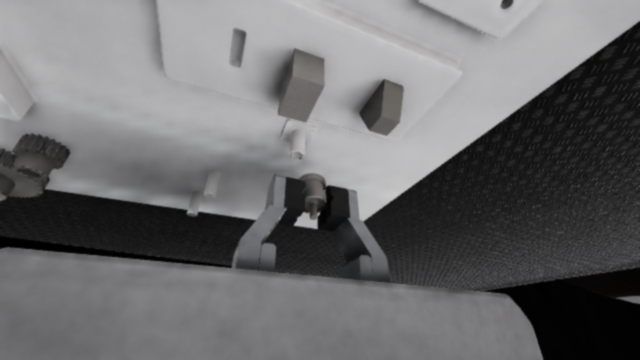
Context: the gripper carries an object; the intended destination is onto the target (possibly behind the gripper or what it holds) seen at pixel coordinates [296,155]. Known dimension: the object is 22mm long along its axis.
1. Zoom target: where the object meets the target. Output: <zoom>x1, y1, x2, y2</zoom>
<zoom>260, 120, 370, 230</zoom>
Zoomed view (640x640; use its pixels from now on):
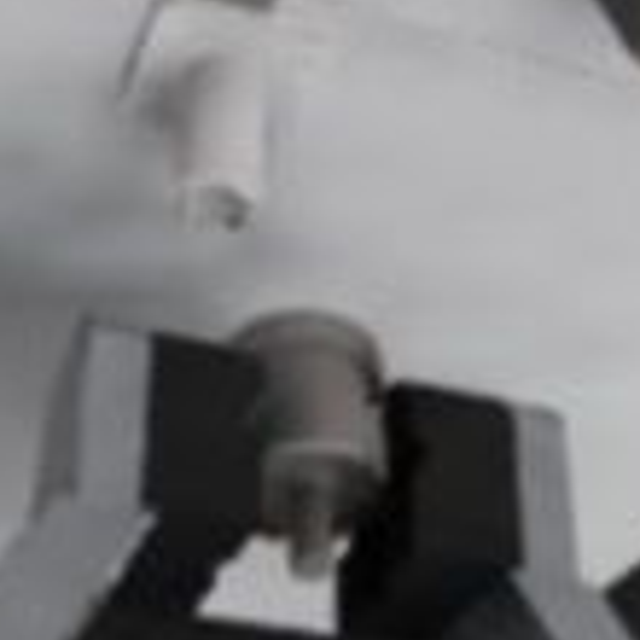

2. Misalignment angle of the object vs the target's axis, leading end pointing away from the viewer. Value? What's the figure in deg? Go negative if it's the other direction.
13

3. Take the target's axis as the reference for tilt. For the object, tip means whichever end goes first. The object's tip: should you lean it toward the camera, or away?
toward

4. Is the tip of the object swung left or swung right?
It's swung left.

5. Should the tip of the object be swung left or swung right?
It should be swung right.
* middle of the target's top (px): (214, 206)
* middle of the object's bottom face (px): (298, 365)
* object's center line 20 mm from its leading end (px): (311, 547)
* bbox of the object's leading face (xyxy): [214, 305, 381, 420]
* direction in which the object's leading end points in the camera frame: [-0.07, -0.72, 0.69]
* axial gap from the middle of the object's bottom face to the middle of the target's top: 17 mm
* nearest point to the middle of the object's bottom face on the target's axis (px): (205, 363)
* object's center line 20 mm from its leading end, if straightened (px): (293, 575)
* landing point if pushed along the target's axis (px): (301, 207)
